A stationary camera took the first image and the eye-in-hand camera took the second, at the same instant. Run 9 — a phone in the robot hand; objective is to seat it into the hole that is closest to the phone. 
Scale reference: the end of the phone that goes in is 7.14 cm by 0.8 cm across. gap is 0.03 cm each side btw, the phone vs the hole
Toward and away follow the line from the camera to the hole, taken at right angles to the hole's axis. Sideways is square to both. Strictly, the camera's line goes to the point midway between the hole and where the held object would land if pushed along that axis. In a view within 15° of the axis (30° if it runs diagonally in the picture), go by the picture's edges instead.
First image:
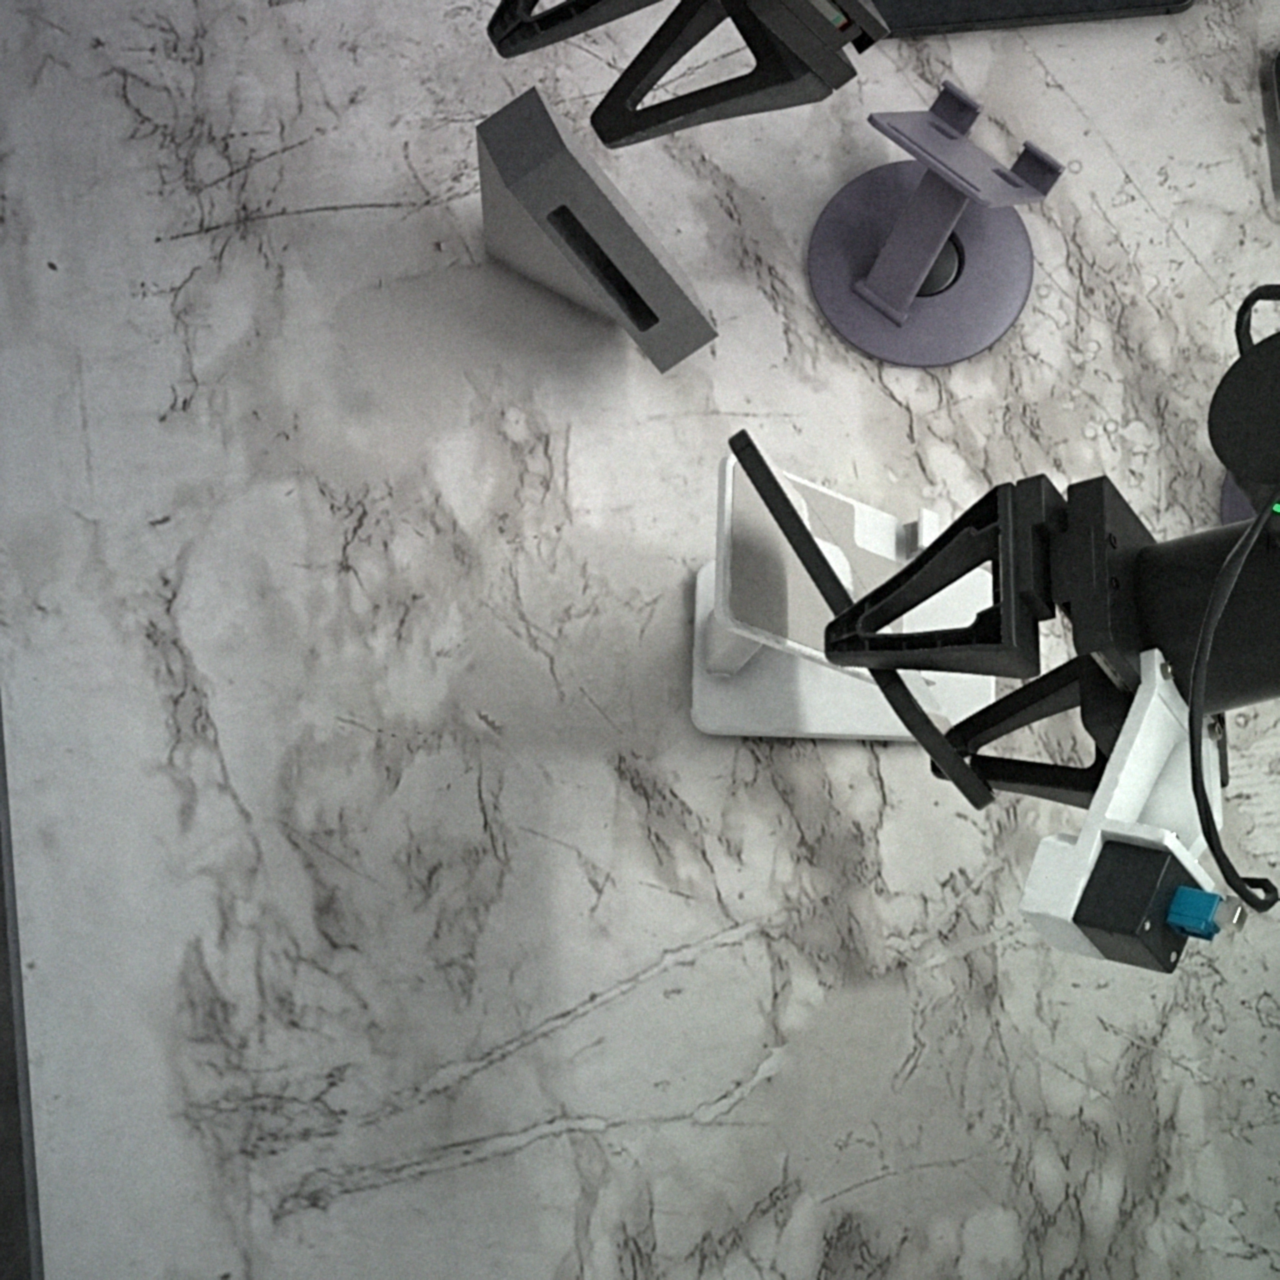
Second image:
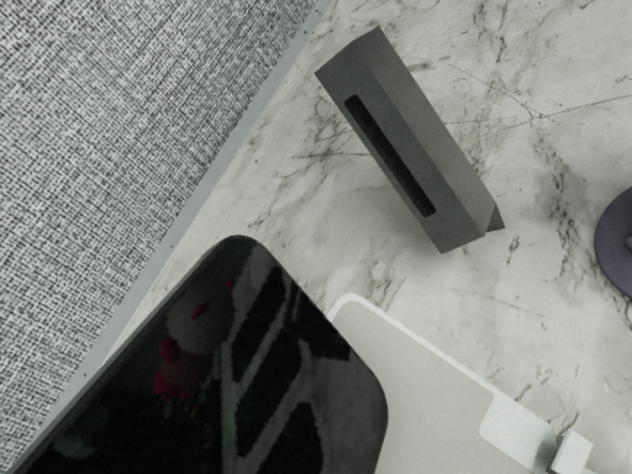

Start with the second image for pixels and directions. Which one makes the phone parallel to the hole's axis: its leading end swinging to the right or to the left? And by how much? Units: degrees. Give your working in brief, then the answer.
Leading end at [315, 316]
30 mm back along its center line: [273, 398]
If it were straight, that would be at [264, 392]
The difference has a component of 9.3 px to the right
At about 3.89 px/mm, that's 9.3 / 3.89 = 2.4 mm
Its tail end leans asin(2.4 / 30) = 5° that way, so its leading end points to the left
=> 5° right
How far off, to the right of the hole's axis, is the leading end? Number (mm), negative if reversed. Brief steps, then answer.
Leading end at [315, 316], hole at [391, 157]
Gap along the axis ≈ 130.4 mm
Pushed straight in, it lands at [427, 151]
Its miss has a component of 35.8 px to the right
Scale that way ≈ 2.01 px/mm
Offset = 35.8 / 2.01 = 17.8 mm
=> +17.8
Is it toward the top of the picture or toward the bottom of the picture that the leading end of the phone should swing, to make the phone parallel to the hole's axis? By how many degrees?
2° down
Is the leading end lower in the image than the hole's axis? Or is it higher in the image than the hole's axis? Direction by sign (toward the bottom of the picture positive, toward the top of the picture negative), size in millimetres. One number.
-6.6
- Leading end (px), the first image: [771, 476]
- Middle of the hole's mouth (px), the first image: [603, 269]
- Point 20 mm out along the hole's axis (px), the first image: [620, 302]
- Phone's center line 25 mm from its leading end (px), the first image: [800, 523]
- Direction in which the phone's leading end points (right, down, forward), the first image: [-0.38, -0.66, 0.65]
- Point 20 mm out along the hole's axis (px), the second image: [378, 173]
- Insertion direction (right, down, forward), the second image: [0.41, -0.49, 0.77]
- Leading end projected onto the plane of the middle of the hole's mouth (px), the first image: [652, 252]
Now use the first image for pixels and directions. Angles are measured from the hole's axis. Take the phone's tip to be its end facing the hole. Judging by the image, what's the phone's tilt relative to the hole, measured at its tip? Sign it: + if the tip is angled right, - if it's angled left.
-3°
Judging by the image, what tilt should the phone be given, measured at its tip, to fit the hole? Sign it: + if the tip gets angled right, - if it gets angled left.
3°
